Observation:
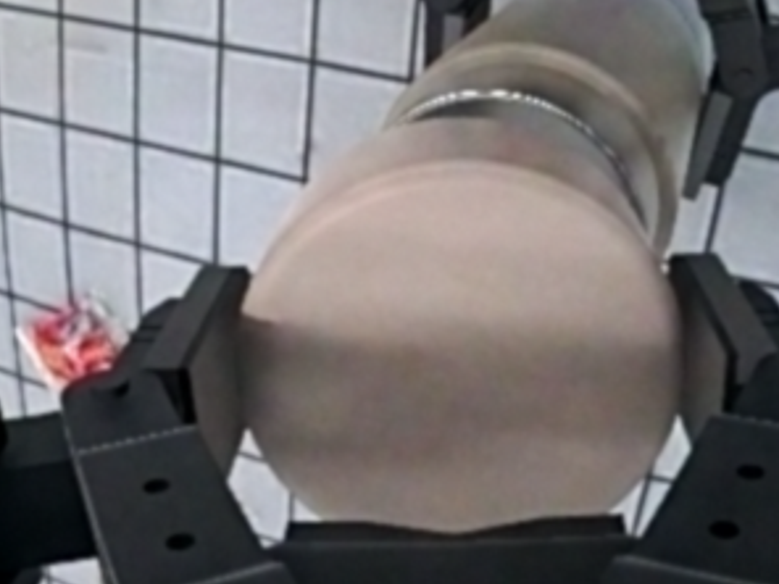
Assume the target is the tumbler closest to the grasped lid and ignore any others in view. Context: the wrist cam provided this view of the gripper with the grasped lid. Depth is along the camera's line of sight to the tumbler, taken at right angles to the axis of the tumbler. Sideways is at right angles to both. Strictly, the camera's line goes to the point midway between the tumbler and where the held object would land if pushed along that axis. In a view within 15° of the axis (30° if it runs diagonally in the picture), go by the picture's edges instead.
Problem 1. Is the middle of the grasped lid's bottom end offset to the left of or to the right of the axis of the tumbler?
right
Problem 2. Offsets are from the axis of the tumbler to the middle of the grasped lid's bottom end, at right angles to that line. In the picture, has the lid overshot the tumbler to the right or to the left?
It has overshot to the right.
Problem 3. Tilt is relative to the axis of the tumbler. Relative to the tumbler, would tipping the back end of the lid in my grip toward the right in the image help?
No
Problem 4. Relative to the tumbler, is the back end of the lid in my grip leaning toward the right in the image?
Yes
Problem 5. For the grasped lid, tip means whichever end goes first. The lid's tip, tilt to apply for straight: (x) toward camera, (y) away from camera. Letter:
x
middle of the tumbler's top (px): [494, 236]
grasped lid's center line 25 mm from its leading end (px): [460, 384]
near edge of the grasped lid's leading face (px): [555, 138]
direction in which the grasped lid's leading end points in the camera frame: [-0.02, -0.30, 0.95]
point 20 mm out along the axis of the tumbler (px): [465, 283]
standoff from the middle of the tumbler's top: 29.2 mm
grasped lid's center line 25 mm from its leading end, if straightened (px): [410, 392]
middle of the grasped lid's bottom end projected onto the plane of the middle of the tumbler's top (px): [503, 238]
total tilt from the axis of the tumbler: 16.7 deg
